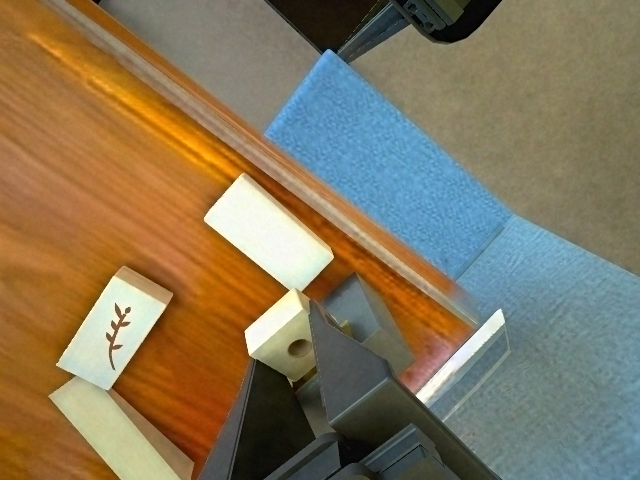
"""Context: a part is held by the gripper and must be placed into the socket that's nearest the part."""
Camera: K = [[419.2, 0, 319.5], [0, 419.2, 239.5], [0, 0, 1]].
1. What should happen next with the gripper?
Tilt the part's tail end 6° toward the top of the picture and 16° to the far side, pivoting on its leading end. Move the part 2.6 mm toward the bottom of the picture. Then push it straight in.
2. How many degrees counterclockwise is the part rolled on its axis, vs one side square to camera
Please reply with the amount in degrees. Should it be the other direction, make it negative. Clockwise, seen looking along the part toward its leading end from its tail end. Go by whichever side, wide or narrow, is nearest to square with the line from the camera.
-26
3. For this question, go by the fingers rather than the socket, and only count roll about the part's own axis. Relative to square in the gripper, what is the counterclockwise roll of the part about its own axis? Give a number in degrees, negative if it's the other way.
1
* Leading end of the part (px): [316, 350]
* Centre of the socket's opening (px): [318, 359]
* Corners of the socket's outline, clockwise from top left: [291, 370], [341, 326], [347, 346], [292, 393]
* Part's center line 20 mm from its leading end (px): [287, 330]
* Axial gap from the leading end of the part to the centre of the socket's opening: 3.5 mm
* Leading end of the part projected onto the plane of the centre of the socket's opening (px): [321, 354]
